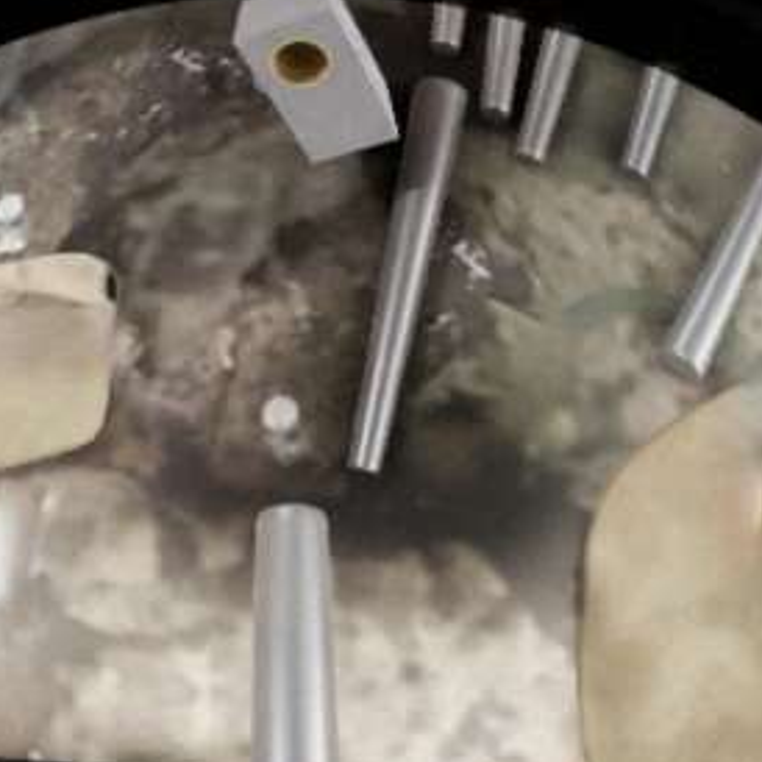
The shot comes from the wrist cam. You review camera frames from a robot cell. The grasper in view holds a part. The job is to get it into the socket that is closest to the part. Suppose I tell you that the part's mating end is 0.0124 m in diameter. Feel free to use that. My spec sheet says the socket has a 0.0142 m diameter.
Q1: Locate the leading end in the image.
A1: (291, 515)
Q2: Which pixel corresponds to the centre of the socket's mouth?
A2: (300, 63)
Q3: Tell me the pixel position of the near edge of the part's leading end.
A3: (291, 500)
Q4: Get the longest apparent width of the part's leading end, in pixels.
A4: 71
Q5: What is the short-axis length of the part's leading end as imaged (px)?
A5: 27
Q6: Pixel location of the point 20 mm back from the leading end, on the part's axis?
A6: (293, 645)
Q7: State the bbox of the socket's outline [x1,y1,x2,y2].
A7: [272, 41, 328, 83]
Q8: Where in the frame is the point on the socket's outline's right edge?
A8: (328, 63)
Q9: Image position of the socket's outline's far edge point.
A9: (300, 83)
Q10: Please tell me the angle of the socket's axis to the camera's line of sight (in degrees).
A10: 23
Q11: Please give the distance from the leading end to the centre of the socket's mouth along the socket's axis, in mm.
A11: 142.3
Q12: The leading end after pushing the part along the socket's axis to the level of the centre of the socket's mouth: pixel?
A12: (294, 90)
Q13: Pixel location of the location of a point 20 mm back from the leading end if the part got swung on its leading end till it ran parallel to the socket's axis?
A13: (291, 642)
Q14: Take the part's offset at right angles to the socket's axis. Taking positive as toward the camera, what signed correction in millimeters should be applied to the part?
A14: +9.3 mm
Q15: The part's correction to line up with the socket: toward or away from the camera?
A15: Toward
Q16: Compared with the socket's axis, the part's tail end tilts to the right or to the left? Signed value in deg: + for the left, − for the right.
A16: -1
